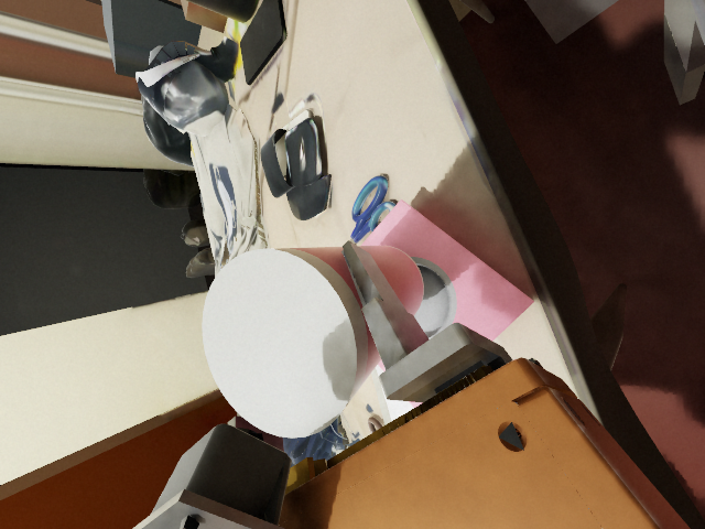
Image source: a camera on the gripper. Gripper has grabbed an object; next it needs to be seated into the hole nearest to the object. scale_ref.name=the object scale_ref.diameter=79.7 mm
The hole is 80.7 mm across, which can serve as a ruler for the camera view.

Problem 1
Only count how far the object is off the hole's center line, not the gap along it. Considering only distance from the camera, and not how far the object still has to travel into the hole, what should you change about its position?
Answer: Move it closer to the camera
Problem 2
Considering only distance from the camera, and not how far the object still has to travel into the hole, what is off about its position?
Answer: It is too far from the camera
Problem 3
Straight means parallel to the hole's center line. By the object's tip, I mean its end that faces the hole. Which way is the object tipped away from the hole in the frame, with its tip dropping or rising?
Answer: rising
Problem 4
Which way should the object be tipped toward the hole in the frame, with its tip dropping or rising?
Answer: dropping
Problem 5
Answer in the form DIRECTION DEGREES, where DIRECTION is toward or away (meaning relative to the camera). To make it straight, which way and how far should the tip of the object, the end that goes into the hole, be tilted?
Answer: toward 5
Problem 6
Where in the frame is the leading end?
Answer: (381, 286)
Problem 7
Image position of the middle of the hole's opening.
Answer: (408, 301)
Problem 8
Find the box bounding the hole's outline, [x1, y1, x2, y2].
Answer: [371, 262, 449, 342]
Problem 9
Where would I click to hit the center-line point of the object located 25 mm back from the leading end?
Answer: (373, 291)
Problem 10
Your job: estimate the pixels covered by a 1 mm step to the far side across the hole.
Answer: 1.0
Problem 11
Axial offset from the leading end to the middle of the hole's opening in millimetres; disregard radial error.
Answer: Can't tell exactly when looking along the axis: roughly 16 to 46 mm. A look from the side would settle it.
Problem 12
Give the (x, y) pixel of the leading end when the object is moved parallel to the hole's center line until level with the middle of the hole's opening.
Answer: (391, 289)
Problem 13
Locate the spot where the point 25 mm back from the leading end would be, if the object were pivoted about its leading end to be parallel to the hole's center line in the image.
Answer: (372, 284)
